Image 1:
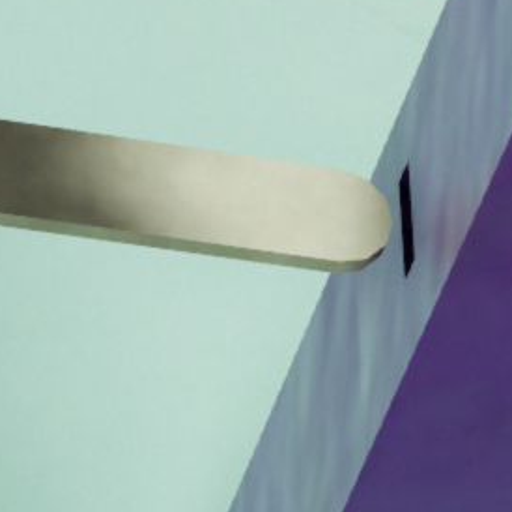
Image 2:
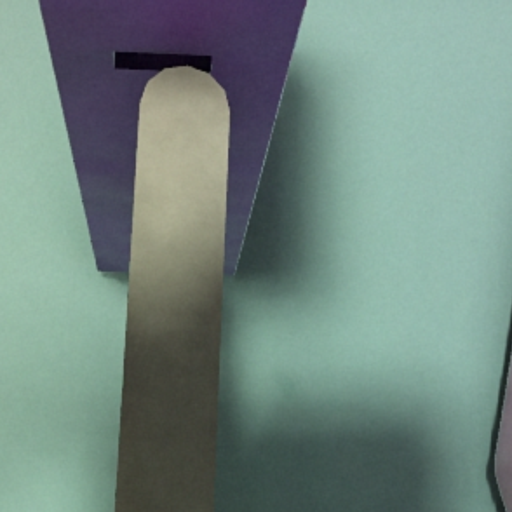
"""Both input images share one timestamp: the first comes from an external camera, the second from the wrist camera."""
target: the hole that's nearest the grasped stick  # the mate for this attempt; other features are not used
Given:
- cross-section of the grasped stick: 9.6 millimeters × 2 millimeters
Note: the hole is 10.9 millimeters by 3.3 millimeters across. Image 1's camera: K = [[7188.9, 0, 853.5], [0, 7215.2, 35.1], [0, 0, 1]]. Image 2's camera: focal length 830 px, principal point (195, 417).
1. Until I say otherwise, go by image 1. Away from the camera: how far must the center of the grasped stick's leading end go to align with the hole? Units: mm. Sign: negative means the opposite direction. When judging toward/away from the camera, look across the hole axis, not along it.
3.2

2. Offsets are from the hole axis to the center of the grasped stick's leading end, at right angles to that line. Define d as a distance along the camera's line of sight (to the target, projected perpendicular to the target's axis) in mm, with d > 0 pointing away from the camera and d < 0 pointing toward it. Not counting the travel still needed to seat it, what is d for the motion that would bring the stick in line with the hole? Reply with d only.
3.2

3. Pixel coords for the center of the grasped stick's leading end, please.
(389, 228)

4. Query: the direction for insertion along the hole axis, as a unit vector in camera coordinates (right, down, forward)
[0.95, 0.12, 0.29]

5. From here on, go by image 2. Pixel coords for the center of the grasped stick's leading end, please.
(186, 71)

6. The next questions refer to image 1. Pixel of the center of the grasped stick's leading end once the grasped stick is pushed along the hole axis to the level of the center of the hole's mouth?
(413, 231)

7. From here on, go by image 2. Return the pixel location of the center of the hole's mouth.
(162, 62)

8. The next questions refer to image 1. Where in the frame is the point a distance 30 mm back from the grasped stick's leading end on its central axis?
(56, 180)

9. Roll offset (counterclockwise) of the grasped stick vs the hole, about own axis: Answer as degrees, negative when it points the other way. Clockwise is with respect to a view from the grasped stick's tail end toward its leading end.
-5

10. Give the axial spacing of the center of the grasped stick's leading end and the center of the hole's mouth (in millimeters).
2.2 mm

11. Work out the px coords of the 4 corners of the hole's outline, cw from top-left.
(408, 160), (414, 259), (404, 281), (398, 182)

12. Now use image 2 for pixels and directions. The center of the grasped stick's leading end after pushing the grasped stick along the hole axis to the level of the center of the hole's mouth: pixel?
(186, 52)

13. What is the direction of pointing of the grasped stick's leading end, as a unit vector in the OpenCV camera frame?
[0.04, -0.98, 0.18]

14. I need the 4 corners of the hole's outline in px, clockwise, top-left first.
(112, 51), (212, 55), (210, 72), (114, 68)

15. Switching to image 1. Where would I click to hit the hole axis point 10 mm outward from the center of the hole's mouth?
(296, 207)

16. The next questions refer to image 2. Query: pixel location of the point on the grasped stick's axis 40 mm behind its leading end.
(167, 434)

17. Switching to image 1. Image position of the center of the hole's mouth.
(406, 220)
